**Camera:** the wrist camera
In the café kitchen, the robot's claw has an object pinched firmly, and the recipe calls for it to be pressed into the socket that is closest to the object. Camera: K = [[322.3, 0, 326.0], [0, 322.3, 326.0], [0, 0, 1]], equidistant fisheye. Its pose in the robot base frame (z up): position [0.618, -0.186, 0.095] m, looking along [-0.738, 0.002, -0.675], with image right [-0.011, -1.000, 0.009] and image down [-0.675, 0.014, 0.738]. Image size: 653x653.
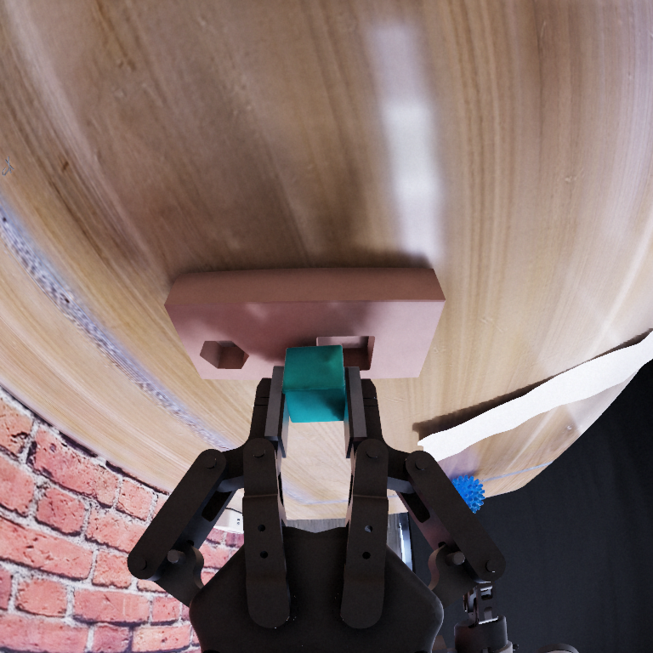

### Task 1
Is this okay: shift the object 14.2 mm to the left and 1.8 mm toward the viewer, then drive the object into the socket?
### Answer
No. That move goes the wrong way. Swing the object's back end 6° away from the viewer, pivoting on its leading end. Turn it 3° clockwise, as seen from its back end. Shift the object 14.2 mm to the right and 1.8 mm toward the viewer. Then push it straight in.

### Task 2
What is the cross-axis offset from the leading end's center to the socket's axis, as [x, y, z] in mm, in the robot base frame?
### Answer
[1.9, -14.2, 0.0]

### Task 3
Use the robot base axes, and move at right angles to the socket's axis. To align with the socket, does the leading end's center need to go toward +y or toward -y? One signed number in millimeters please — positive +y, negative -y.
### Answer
-14.2

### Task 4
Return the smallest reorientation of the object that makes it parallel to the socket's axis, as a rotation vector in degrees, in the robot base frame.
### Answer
[0, -6, 0]

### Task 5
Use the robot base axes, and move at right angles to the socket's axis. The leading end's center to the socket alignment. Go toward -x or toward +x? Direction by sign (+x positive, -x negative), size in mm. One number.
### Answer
1.9

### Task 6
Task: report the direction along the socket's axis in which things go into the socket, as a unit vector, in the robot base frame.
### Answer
[0.00, 0.00, -1.00]

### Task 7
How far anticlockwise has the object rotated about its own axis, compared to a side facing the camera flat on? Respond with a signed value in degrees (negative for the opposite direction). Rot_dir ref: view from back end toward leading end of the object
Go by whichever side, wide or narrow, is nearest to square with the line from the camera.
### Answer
6

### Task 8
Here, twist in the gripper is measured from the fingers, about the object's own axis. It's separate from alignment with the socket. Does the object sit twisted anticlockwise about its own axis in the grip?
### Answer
Yes
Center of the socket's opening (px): (345, 354)
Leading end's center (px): (316, 364)
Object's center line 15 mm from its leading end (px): (316, 388)
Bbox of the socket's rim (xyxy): [316, 335, 375, 371]
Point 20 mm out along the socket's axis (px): (346, 389)
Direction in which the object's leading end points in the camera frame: [-0.01, -0.66, 0.75]
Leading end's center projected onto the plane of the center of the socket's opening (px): (316, 357)
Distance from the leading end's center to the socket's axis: 14.3 mm
